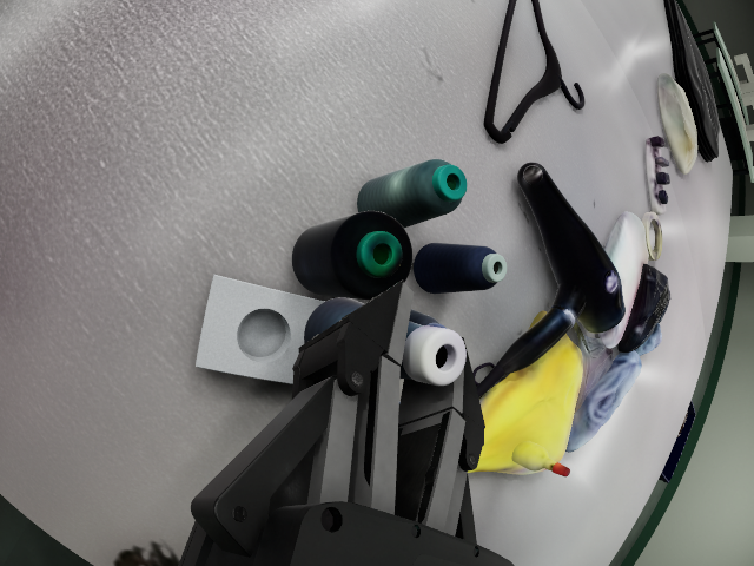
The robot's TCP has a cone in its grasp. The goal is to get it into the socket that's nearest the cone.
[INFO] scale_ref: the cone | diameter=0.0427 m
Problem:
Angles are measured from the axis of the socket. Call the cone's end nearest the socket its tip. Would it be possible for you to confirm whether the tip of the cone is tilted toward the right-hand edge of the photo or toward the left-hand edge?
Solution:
It is tilted toward the left-hand edge.
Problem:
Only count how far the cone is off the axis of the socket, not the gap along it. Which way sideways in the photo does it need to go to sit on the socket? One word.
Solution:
left
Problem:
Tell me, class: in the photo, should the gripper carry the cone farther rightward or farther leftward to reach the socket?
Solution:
It should carry it farther leftward.
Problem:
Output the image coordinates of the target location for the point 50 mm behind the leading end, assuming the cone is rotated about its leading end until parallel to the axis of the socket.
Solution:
[380, 355]
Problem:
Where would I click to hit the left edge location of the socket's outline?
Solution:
[237, 337]
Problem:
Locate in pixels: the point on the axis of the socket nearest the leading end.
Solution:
[293, 368]
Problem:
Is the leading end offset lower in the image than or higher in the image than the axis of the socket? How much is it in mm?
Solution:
Higher, 15.5 mm
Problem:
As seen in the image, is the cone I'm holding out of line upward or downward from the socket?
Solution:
upward
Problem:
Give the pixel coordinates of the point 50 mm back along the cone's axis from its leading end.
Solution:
[385, 346]
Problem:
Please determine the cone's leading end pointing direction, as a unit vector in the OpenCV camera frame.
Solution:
[-0.48, 0.04, 0.87]
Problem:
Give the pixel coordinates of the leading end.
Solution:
[339, 336]
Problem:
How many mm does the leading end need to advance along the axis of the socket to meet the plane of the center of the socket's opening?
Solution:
Can't tell exactly from nearly end-on: about 89 to 119 mm. A look from the side would help.
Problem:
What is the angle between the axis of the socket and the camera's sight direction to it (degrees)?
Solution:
13 deg
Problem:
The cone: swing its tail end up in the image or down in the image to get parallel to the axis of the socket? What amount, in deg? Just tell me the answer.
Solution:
Down, 4 deg
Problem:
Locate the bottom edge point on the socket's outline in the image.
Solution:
[265, 362]
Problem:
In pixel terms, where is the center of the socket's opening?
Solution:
[264, 335]
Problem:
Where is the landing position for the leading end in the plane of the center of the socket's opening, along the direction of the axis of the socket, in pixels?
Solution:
[296, 315]
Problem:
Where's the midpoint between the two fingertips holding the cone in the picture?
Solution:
[410, 328]
